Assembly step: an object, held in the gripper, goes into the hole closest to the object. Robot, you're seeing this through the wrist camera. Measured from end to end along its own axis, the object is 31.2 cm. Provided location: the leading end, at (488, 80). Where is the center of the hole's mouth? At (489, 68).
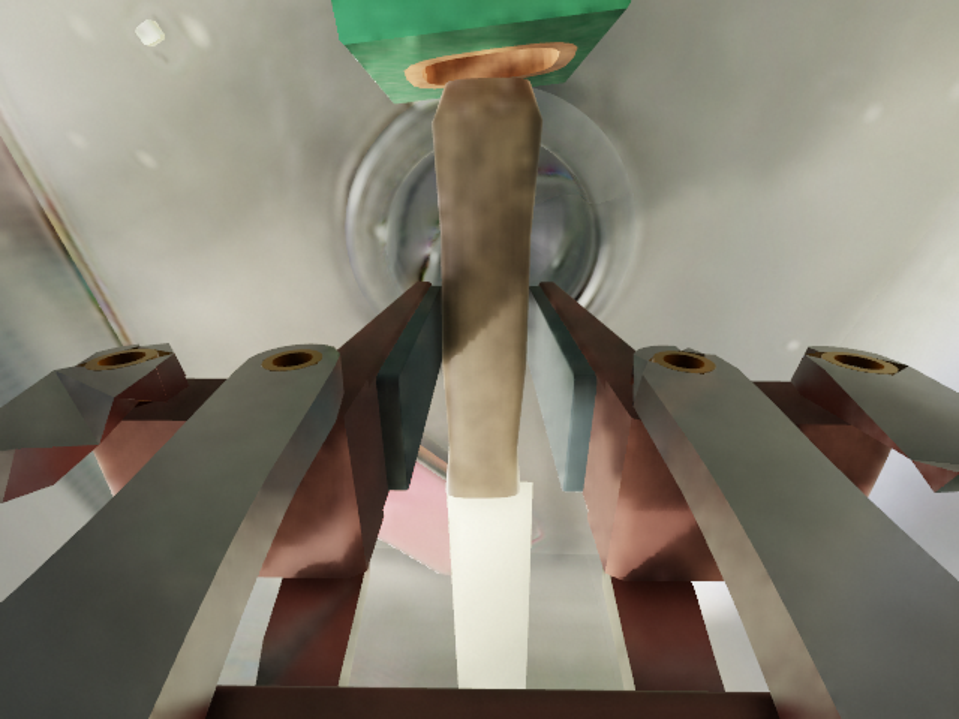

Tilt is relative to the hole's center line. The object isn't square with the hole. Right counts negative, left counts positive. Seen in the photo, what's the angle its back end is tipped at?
6.4°
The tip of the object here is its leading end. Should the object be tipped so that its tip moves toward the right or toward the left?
Its tip should move toward the left.
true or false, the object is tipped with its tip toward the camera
false
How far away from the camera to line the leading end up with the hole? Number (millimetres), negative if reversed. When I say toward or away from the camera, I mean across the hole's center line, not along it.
-3
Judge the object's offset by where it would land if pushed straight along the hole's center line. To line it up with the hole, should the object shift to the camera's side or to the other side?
the camera's side
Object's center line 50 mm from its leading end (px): (485, 306)
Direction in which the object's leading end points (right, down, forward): [0.01, -0.94, -0.34]
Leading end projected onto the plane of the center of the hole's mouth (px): (487, 72)
